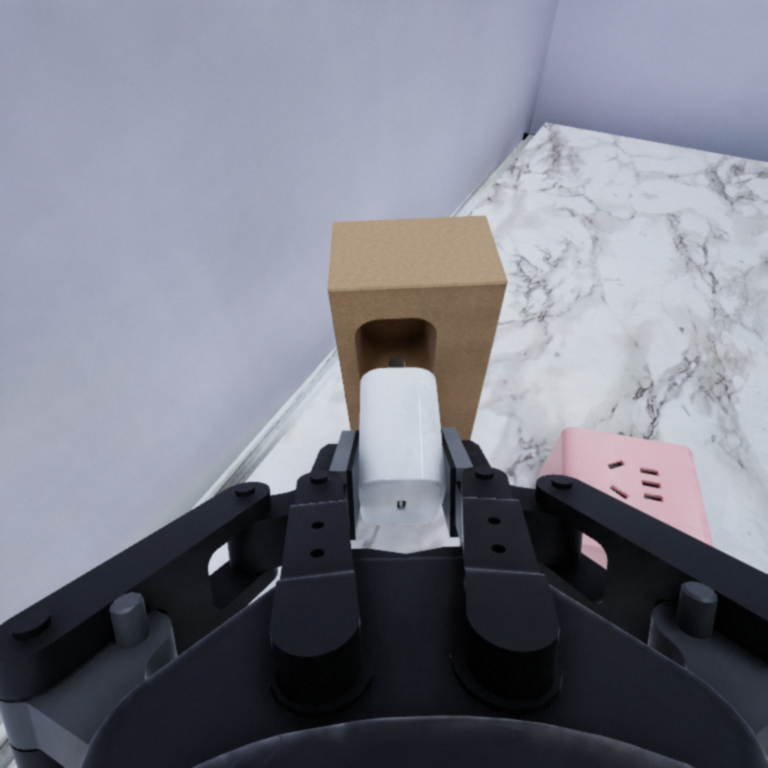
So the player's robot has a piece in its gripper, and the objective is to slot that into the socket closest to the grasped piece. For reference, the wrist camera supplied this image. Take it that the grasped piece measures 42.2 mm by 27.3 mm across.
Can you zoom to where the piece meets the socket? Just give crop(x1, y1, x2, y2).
crop(210, 250, 550, 590)
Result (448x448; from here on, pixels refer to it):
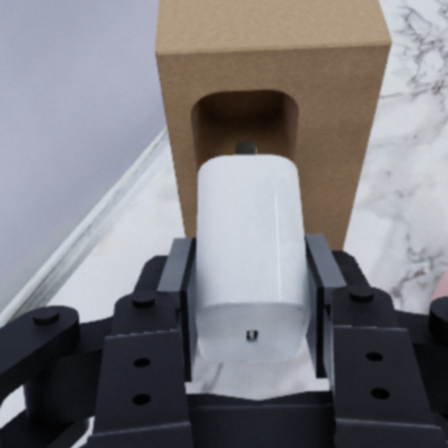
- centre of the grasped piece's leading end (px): [245, 154]
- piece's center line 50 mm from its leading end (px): [251, 307]
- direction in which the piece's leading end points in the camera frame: [-0.01, -0.81, 0.58]
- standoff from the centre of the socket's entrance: 0.7 mm
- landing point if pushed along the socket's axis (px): [245, 153]

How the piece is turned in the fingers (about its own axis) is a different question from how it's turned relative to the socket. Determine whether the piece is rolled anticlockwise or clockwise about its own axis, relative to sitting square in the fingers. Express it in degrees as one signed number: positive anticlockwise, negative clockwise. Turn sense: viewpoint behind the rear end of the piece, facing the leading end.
-1.4

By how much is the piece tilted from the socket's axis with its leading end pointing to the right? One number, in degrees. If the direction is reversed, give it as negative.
1.2

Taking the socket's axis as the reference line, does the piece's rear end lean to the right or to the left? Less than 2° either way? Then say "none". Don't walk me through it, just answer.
none

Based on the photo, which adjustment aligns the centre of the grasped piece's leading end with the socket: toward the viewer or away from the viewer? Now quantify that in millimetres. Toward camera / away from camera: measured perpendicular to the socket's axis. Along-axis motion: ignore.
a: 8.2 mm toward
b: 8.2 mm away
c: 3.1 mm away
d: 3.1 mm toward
d

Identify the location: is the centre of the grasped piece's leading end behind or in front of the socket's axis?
behind

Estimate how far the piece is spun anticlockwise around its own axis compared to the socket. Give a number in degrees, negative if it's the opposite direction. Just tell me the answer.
-1.3

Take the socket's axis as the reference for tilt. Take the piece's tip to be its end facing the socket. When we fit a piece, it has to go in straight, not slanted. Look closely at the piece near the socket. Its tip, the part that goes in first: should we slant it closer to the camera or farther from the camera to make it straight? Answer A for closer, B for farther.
B

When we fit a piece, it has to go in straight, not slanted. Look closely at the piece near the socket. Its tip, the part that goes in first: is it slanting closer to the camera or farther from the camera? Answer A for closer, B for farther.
A
